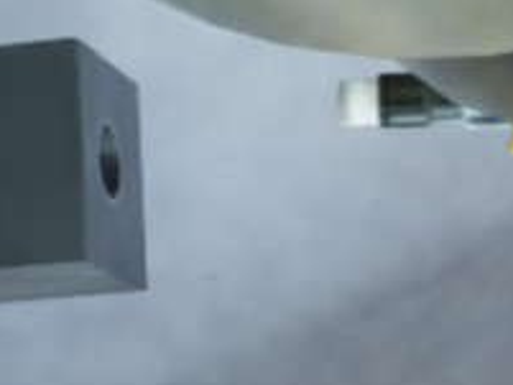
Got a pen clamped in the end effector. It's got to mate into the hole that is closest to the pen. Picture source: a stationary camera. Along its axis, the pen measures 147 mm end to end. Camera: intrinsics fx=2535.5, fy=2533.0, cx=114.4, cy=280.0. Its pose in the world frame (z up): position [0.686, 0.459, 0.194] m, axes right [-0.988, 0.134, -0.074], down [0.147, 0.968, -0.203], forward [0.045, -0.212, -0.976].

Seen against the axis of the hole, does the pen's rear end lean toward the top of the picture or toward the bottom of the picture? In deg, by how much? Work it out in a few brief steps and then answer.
Leading end at (339, 102)
10 mm back along its center line: (416, 100)
If it were straight, that would be at (415, 94)
The difference has a component of 5.6 px toward the bottom of the picture
At about 7.68 px/mm, that's 5.6 / 7.68 = 0.7 mm
Its rear end leans asin(0.7 / 10) = 4° that way, so its leading end points toward the top of the picture
Answer: 4° down

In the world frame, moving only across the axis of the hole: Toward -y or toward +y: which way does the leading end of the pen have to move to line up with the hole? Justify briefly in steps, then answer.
Move toward the bottom of the picture ≈ 4.8 mm, along [0.05, 0.96, -0.26]
Move further from the camera ≈ -1.5 mm, along [-0.23, -0.24, -0.94]
y: 4.8 × 0.96 + -1.5 × -0.24 = 5.0 mm
Answer: +y

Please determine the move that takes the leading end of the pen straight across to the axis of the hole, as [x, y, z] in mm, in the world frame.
[0.6, 5.0, 0.2]

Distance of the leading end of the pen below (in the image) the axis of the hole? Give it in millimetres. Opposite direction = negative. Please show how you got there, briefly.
Leading end at (339, 102), hole at (109, 161)
Gap along the axis ≈ 31.5 mm
Pushed straight in, it lands at (109, 125)
Its miss has a component of 35.6 px toward the top of the picture
Scale that way ≈ 7.45 px/mm
Offset = 35.6 / 7.45 = 4.8 mm
Answer: -4.8

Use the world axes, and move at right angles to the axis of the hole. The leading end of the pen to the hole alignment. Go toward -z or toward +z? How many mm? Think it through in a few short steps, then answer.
Move toward the bottom of the picture ≈ 4.8 mm, along [0.05, 0.96, -0.26]
Move further from the camera ≈ -1.5 mm, along [-0.23, -0.24, -0.94]
z: 4.8 × -0.26 + -1.5 × -0.94 = 0.2 mm
Answer: 0.2 mm +z

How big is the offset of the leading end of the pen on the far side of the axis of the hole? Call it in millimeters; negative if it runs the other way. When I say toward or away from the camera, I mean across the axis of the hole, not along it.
1.5

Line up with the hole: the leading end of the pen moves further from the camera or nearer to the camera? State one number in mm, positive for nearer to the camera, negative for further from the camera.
1.5

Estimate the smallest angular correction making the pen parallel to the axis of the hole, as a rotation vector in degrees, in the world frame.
[1, 6, 3]

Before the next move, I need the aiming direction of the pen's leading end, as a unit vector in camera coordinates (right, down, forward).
[-0.98, 0.02, 0.18]

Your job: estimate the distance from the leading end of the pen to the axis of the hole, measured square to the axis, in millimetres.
5.0
